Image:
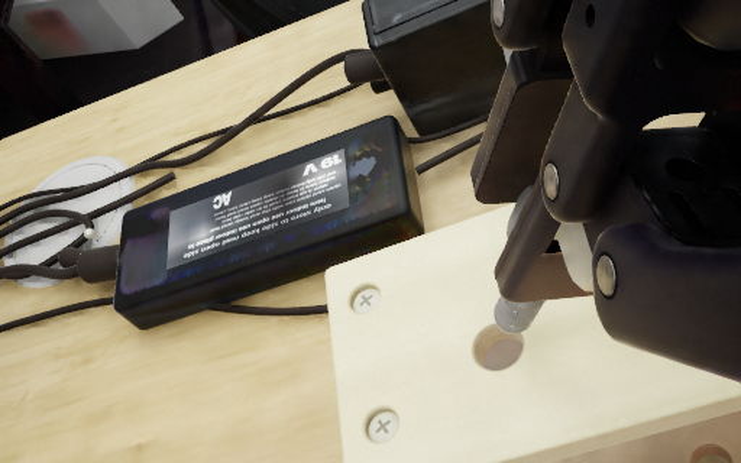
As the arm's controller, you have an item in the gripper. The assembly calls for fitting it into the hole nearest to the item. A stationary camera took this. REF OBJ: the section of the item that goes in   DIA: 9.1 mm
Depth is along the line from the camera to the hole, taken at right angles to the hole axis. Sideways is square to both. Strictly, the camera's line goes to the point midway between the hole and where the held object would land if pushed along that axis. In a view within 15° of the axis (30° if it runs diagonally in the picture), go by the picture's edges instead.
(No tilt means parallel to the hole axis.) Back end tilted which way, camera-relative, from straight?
Toward the camera.

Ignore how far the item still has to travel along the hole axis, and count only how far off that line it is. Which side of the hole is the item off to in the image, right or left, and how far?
Right, 5 mm

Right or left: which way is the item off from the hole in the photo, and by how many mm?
Right, 5 mm

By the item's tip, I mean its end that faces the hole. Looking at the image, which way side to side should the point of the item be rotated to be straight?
Right

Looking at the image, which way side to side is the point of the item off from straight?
Left

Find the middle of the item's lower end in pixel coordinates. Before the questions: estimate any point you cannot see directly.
(508, 322)

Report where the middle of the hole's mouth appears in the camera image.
(497, 346)

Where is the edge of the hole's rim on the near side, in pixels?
(508, 365)

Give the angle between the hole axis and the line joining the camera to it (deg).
31°

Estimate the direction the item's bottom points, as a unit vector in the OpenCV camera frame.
[-0.08, 0.48, 0.87]

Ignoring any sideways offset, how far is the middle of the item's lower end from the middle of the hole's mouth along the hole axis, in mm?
9 mm

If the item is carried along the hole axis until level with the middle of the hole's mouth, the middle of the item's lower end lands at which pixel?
(518, 340)
